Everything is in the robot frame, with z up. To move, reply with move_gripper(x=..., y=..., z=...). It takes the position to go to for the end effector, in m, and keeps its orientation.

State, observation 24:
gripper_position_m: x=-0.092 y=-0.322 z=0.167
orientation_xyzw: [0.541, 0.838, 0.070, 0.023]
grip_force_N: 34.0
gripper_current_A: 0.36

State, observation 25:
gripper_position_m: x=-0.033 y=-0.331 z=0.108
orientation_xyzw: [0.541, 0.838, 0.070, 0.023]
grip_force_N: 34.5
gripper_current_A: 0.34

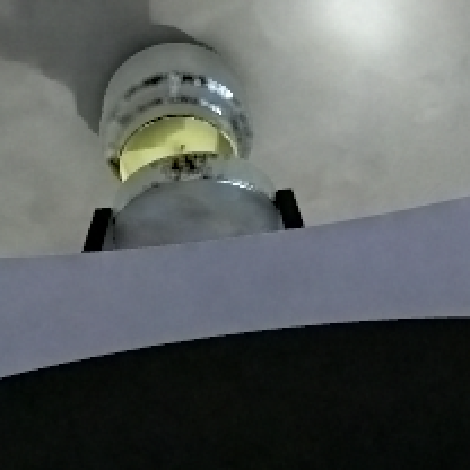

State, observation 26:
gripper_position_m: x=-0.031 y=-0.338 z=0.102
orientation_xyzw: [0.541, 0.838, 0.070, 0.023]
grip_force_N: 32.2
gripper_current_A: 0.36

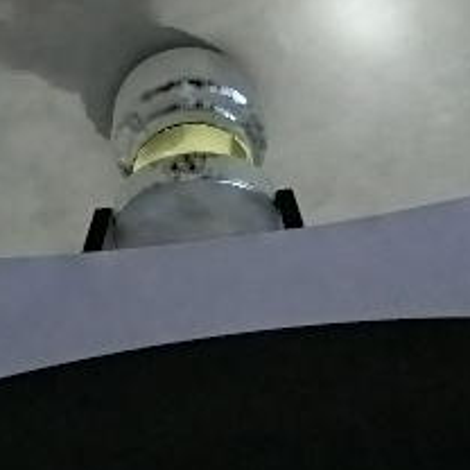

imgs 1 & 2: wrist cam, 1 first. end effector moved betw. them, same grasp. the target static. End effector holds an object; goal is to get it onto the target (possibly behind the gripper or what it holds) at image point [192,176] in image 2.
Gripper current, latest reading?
0.36 A
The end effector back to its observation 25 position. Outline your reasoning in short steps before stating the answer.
Now at x=-0.031 y=-0.338 z=0.102
Move by x=-0.002 y=0.007 z=0.006
x: -0.031 - 0.002 = -0.033
y: -0.338 + 0.007 = -0.331
z: 0.102 + 0.006 = 0.108
Answer: move_gripper(x=-0.033, y=-0.331, z=0.108)
